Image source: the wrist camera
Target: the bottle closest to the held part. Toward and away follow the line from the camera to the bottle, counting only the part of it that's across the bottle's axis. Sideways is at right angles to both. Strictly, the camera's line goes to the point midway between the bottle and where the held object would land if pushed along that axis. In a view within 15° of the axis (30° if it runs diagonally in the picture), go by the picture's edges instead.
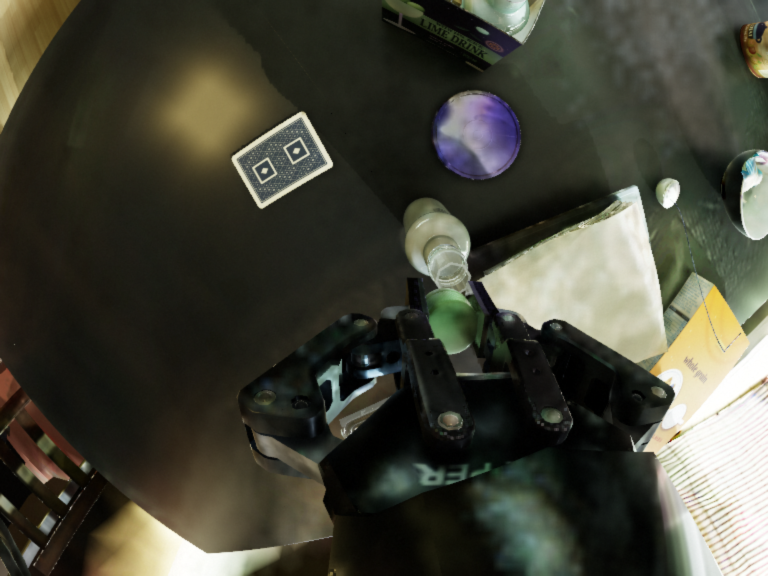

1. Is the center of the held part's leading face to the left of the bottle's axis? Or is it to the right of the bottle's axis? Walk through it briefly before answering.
Leading end at (443, 312), bottle at (453, 279)
Gap along the axis ≈ 28.7 mm
Pushed straight on, it lands at (436, 289)
Its miss has a component of 19.0 px to the left
Scale that way ≈ 1.79 px/mm
Offset = 19.0 / 1.79 = 10.6 mm
Answer: Left
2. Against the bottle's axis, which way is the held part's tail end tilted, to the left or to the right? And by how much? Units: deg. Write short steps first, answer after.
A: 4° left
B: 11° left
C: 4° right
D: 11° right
Leading end at (443, 312)
20 mm back along its center line: (450, 326)
If it were straight, that would be at (449, 333)
The difference has a component of 2.9 px to the right
At about 2.29 px/mm, that's 2.9 / 2.29 = 1.3 mm
Its tail end leans asin(1.3 / 20) = 4° that way, so its leading end points to the left
Answer: C
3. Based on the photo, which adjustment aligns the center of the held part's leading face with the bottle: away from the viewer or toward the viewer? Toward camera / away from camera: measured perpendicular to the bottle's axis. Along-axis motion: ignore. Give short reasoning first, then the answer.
Leading end at (443, 312), bottle at (453, 279)
Gap along the axis ≈ 28.7 mm
Pushed straight on, it lands at (436, 289)
Its miss has a component of 3.1 px away from the viewer
Scale that way ≈ 1.63 px/mm
Offset = 3.1 / 1.63 = 1.9 mm
Answer: Toward
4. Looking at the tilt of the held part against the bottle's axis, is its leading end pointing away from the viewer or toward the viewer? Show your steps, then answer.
If it were straight, the held part would be seen about 29° from end-on
It's seen about 19° from end-on
Its tail end leans 29 - 19 = 10° toward the viewer, so its leading end points away from the viewer
Answer: Away
